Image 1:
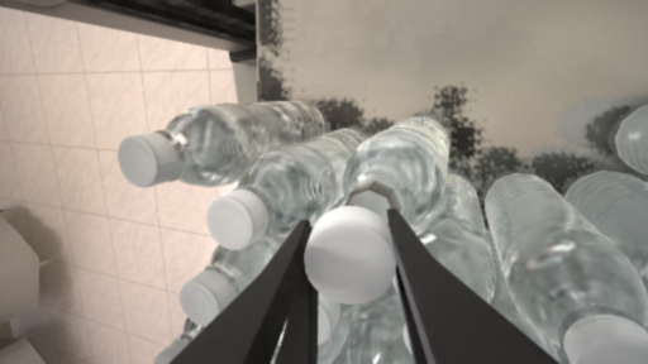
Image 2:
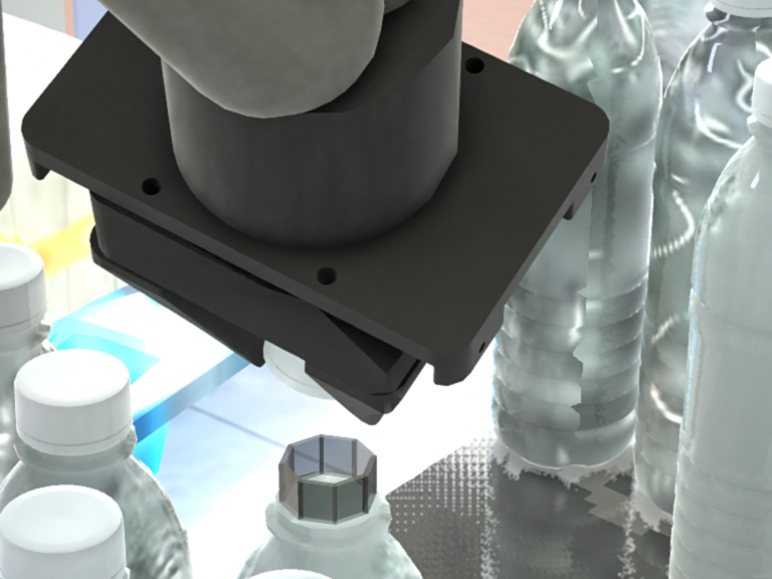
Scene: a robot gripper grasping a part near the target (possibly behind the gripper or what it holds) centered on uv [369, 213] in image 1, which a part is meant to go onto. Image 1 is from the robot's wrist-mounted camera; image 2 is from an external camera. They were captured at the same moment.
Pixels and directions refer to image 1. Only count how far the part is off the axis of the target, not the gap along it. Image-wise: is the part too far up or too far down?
Too far down
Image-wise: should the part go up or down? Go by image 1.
Up
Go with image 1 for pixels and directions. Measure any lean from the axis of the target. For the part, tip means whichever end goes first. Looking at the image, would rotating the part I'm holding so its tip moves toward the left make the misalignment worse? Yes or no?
Yes
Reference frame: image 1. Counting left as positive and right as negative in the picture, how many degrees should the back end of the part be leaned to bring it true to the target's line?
13°
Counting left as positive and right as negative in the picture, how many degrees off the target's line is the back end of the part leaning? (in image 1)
-13°
